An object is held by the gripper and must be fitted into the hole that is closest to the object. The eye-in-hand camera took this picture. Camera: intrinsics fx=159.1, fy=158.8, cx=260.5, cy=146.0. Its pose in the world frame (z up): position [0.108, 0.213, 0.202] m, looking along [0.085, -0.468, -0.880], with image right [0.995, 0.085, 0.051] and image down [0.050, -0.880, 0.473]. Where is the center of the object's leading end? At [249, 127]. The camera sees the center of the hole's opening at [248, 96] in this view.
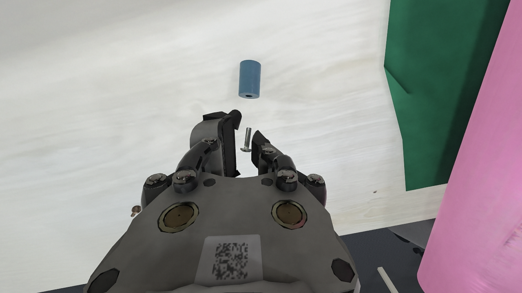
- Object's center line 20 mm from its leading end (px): [246, 148]
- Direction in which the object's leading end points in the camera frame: [0.13, -0.99, -0.02]
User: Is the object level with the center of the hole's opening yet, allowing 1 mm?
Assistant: No
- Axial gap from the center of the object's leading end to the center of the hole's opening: 28.6 mm
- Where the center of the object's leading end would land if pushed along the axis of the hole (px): [250, 97]
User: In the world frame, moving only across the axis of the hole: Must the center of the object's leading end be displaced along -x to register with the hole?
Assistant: Yes
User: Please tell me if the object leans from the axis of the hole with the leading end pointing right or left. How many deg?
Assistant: Right, 4.3°
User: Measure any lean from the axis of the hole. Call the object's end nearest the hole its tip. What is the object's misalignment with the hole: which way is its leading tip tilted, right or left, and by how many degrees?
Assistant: Right, 4.3 degrees
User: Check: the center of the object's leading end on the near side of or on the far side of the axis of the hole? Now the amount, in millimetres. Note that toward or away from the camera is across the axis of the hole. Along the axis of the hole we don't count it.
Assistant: Hard to tell from this view: somewhere between 9.0 mm to the near side and 6.0 mm to the far side. A closer look or another angle would help.
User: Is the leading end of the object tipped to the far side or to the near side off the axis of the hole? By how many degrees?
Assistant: Can't tell exactly from this view: probably between 10.0° to the near side and 23.0° to the far side. A closer look or another angle would help.
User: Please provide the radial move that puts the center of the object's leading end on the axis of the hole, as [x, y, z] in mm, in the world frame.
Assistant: [-1.6, 1.3, 2.6]
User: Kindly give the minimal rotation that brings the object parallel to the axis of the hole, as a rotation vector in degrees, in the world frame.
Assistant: [0, 2, 4]
